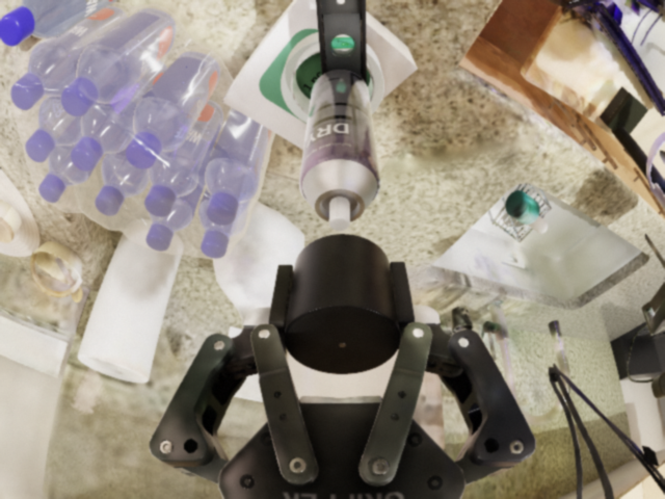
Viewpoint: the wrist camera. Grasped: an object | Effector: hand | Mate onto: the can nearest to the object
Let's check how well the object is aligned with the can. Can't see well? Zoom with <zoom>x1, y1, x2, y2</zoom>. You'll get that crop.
<zoom>240, 160, 430, 350</zoom>
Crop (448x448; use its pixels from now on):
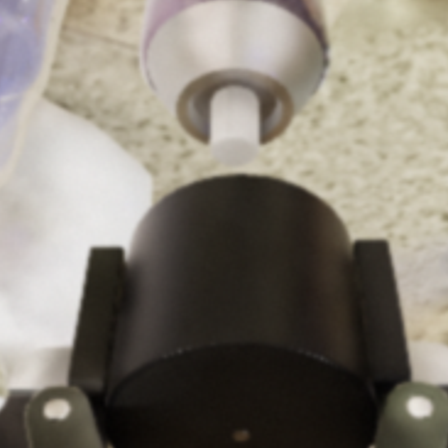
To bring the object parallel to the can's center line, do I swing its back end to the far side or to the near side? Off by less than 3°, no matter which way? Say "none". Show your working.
If it were straight, the object would be seen about 58° from end-on
It's seen about 42° from end-on
Its back end leans 58 - 42 = 16° to the near side, so its leading end points to the far side
=> far side
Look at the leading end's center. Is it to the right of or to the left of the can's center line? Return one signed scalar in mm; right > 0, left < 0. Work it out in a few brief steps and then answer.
Leading end at (241, 265), can at (234, 153)
Gap along the axis ≈ 28.1 mm
Pushed straight on, it lands at (241, 169)
Its miss has a component of 7.0 px right
Scale that way ≈ 4.09 px/mm
Offset = 7.0 / 4.09 = 1.7 mm
=> 1.7
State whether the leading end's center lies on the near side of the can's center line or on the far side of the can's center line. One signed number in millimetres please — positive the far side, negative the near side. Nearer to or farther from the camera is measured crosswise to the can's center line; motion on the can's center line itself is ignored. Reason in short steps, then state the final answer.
Leading end at (241, 265), can at (234, 153)
Gap along the axis ≈ 28.1 mm
Pushed straight on, it lands at (241, 169)
Its miss has a component of 16.0 px to the far side
Scale that way ≈ 2.61 px/mm
Offset = 16.0 / 2.61 = 6.1 mm
=> 6.1
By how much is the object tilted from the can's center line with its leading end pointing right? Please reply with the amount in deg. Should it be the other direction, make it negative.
0
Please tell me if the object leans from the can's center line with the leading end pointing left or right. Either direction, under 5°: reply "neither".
neither
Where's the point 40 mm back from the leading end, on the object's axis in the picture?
(240, 405)
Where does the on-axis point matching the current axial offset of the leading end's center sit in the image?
(233, 250)
